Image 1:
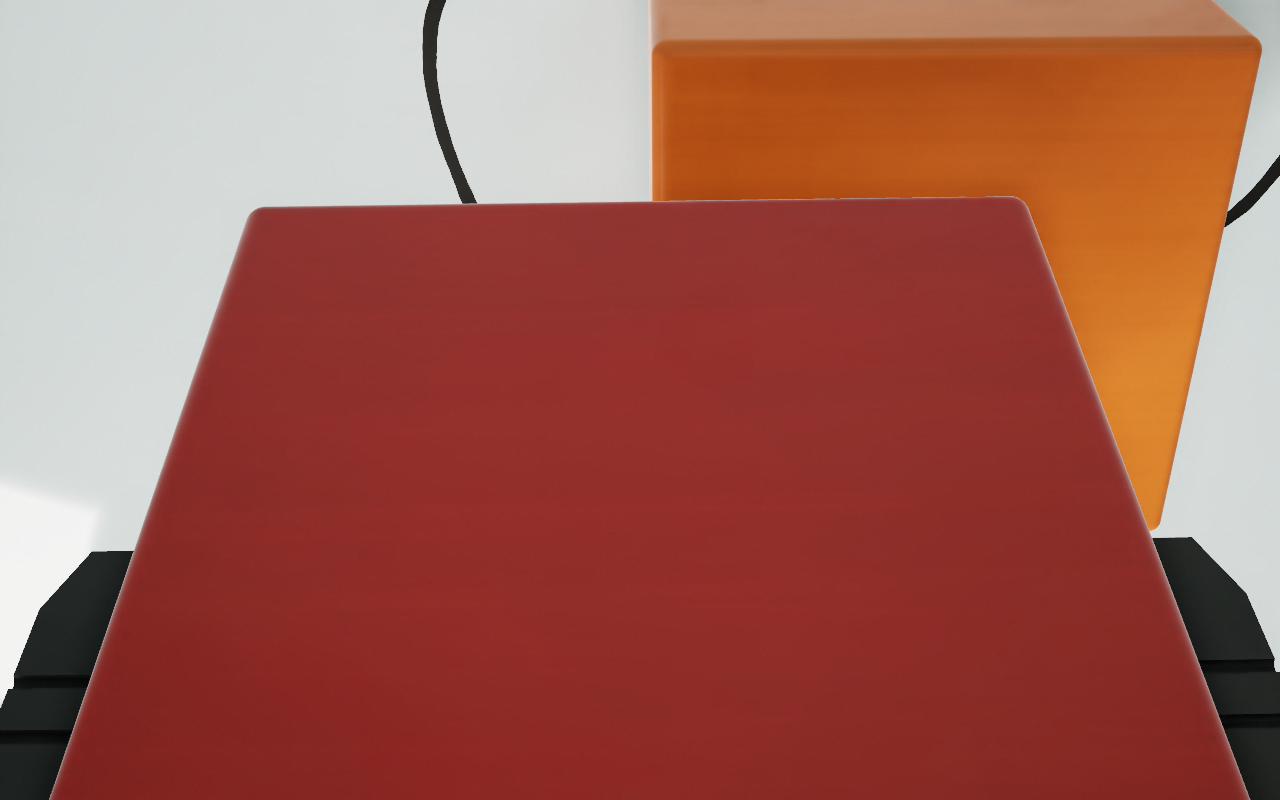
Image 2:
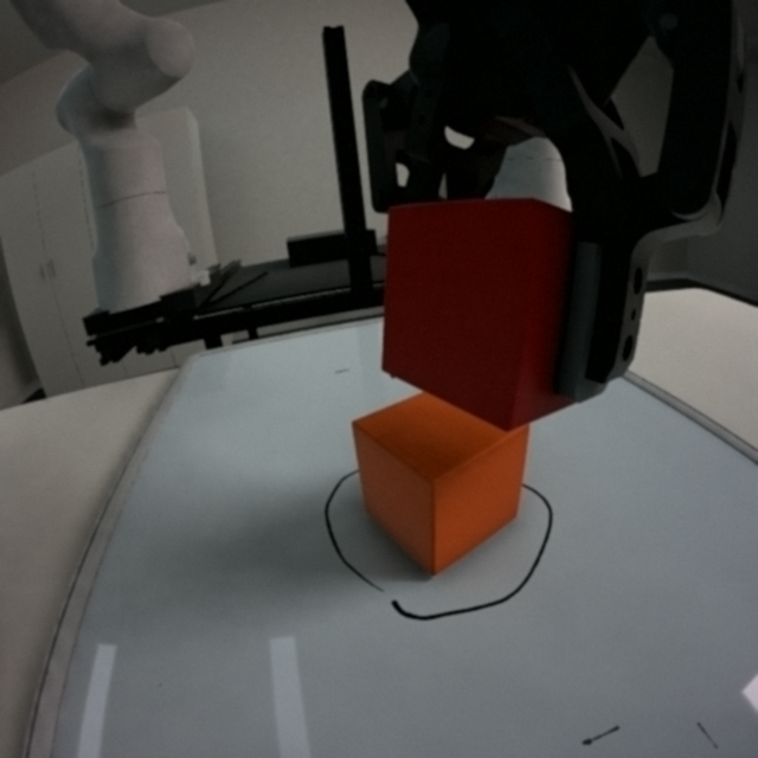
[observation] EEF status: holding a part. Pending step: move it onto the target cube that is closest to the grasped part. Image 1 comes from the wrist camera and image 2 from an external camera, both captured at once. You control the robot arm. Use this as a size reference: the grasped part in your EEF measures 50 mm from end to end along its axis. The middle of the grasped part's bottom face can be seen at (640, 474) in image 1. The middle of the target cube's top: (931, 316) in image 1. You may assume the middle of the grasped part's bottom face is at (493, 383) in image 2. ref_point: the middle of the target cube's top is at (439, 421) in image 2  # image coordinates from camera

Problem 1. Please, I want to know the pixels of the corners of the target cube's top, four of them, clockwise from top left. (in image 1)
(651, 46), (1269, 42), (1163, 539), (653, 542)

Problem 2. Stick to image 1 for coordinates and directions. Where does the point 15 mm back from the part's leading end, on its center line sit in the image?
(643, 629)

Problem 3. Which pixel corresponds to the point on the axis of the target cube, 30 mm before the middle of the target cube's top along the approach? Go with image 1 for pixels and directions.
(1001, 509)

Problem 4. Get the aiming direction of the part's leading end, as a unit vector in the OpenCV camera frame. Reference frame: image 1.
[-0.01, -0.65, 0.76]

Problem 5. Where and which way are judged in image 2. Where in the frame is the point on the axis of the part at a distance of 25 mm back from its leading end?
(503, 300)

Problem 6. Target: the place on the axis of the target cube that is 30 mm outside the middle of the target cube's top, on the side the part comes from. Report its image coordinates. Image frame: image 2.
(436, 347)

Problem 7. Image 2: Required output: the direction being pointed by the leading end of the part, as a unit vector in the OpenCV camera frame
[-0.04, 0.95, 0.32]

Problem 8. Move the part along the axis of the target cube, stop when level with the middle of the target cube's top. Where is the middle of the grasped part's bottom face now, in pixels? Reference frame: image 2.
(490, 450)

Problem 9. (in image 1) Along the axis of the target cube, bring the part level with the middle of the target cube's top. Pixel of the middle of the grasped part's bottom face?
(641, 319)

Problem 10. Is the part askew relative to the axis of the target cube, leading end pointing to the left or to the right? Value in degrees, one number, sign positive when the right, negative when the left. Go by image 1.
1

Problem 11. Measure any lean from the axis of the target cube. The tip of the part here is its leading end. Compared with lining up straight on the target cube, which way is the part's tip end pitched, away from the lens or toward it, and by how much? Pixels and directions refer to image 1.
Toward the lens, 10°

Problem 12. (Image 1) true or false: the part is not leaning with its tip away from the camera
true

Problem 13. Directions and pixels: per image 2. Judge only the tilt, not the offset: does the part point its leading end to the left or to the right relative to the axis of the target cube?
left
